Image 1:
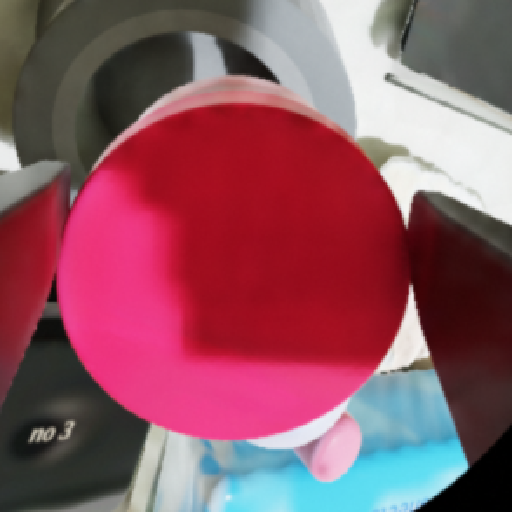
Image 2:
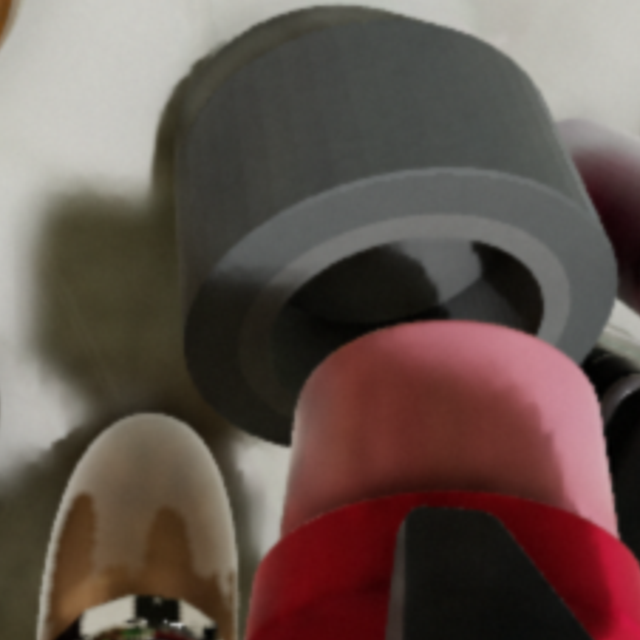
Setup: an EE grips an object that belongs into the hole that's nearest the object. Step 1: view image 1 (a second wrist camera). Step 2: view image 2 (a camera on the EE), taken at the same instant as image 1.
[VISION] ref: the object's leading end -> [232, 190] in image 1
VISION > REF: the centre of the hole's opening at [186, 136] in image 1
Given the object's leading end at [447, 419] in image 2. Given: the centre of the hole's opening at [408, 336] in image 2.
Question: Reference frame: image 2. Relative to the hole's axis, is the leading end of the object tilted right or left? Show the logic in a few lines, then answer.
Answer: Leading end at [447, 419]
10 mm back along its center line: [447, 470]
If it were straight, that would be at [461, 471]
The difference has a component of 12.7 px left
At about 6.39 px/mm, that's 12.7 / 6.39 = 2.0 mm
Its rear end leans asin(2.0 / 10) = 12° that way, so its leading end points right
Answer: right
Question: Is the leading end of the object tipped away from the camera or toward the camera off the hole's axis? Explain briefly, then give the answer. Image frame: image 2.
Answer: Leading end at [447, 419]
10 mm back along its center line: [447, 470]
If it were straight, that would be at [461, 471]
The difference has a component of 3.4 px toward the camera
At about 3.17 px/mm, that's 3.4 / 3.17 = 1.1 mm
Its rear end leans asin(1.1 / 10) = 6° that way, so its leading end points away from the camera
Answer: away
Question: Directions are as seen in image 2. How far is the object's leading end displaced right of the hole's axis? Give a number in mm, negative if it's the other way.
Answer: 3.0
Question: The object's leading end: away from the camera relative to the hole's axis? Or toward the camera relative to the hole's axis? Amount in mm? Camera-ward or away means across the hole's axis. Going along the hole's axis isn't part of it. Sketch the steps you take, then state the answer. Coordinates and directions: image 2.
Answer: Image 2: leading end at [447, 419], hole at [408, 336]
Image 1: leading end at [232, 190], hole at [186, 136]
Let g be the gap along the axis, d the offset away from image 2's camera, and s the offset to the right in image 2
s ≈ 3.0 mm
In image 2 it looks 14.6 mm out along the axis: 0.79 g + 0.61 d - 0.01 s = 14.6
In image 1 it looks 11.2 mm across the axis (right is positive): -0.87 d + 0.5 s = 11.2
Solving: g = 27.1 mm, d = -11.1 mm
Answer: toward, 11.1 mm
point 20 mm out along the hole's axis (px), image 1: [179, 178]
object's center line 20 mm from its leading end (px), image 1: [233, 224]
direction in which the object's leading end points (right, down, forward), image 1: [-0.06, -0.16, 0.98]
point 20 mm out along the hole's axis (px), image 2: [430, 423]
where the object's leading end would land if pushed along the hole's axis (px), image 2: [414, 296]
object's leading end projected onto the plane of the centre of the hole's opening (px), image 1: [233, 132]
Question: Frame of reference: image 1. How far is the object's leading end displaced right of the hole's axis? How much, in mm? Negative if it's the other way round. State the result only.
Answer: 11.4
